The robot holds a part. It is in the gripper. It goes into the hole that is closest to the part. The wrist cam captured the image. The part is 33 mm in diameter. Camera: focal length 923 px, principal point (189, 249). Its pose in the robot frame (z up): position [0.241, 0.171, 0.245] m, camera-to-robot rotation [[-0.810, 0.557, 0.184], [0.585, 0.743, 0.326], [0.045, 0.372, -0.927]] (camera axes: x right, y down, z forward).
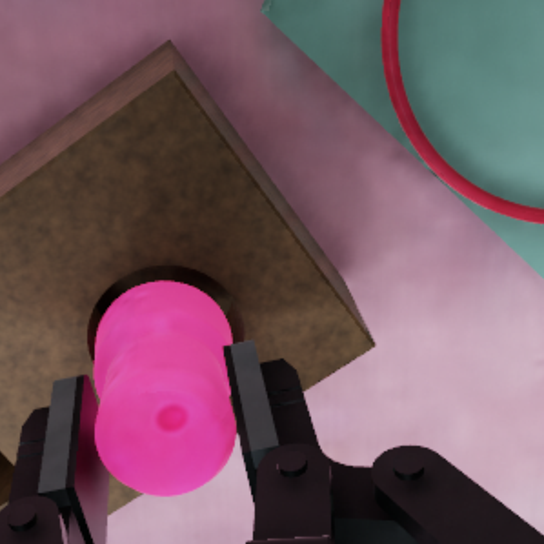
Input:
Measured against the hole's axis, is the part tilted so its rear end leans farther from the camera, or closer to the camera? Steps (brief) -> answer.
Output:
If it were straight, the part would be seen about 28° from end-on
It's seen about 25° from end-on
Its rear end leans 28 - 25 = 3° closer to the camera, so its leading end points farther from the camera
Answer: closer
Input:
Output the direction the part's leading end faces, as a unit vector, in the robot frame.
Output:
[0.02, 0.04, -1.00]
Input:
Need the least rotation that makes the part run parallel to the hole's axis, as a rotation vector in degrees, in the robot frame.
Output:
[-2, 1, 0]
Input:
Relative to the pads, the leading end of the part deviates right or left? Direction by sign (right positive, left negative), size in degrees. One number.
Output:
0
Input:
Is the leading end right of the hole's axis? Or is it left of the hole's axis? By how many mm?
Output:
left, 0.6 mm
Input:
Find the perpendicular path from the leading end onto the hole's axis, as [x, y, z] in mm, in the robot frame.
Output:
[-0.4, 0.4, 0.0]
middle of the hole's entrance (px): (166, 337)
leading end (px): (164, 340)
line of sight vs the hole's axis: 27°
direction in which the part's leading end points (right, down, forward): [-0.03, -0.33, 0.94]
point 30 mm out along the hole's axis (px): (169, 401)
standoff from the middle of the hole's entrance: 1.7 mm
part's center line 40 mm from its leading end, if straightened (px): (167, 431)
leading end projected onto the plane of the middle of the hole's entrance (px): (163, 337)
